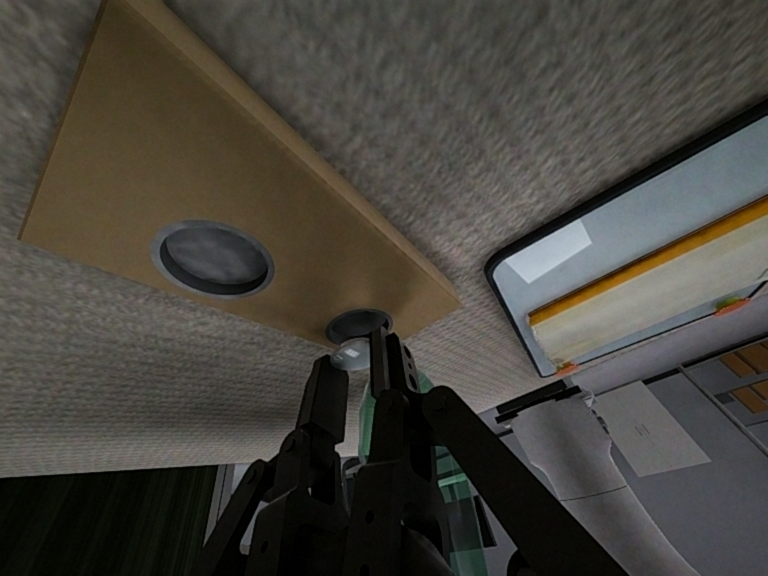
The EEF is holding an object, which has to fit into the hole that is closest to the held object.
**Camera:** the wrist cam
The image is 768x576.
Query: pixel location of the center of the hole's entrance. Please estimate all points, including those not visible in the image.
(360, 329)

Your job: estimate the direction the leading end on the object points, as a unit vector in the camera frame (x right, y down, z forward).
[-0.22, -0.75, 0.63]

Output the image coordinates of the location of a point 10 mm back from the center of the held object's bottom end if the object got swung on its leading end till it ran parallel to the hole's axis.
(359, 363)

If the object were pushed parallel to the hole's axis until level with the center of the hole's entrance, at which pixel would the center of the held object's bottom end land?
(354, 328)

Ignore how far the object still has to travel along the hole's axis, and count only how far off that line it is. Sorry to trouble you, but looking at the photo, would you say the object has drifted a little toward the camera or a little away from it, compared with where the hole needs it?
toward

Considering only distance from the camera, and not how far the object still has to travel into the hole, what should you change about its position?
Move it farther from the camera

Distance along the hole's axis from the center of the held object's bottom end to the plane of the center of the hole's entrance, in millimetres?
12 mm

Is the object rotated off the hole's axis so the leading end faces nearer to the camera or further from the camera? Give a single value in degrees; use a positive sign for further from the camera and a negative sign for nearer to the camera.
-2

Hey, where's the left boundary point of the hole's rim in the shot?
(330, 334)

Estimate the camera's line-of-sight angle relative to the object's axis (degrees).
63°

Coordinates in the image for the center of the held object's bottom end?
(356, 346)
